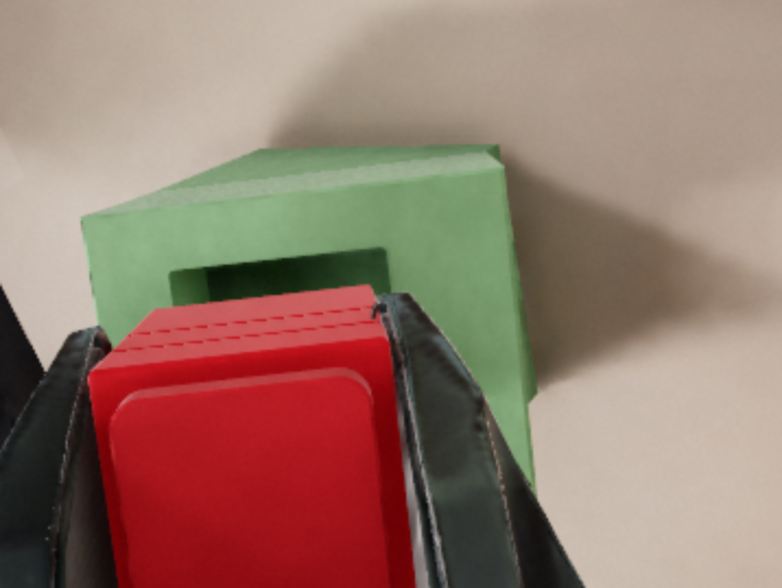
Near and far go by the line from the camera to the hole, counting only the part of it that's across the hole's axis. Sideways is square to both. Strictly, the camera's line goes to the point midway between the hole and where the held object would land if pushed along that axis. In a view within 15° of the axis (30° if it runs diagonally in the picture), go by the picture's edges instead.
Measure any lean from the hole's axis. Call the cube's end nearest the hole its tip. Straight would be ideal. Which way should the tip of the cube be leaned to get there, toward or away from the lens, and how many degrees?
Toward the lens, 4°
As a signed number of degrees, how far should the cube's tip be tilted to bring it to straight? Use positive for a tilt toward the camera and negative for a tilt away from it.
+4°
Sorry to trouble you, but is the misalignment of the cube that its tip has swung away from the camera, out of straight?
Yes
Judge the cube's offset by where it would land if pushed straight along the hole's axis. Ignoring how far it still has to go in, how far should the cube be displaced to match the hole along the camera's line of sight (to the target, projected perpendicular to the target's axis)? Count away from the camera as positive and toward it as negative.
-2 mm
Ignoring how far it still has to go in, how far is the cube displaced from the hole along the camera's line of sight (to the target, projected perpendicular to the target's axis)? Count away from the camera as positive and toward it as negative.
+2 mm
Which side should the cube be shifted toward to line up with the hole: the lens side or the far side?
the lens side
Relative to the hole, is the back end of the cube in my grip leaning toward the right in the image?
Yes
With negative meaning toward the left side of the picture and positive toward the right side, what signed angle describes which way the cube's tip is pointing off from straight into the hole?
-4°
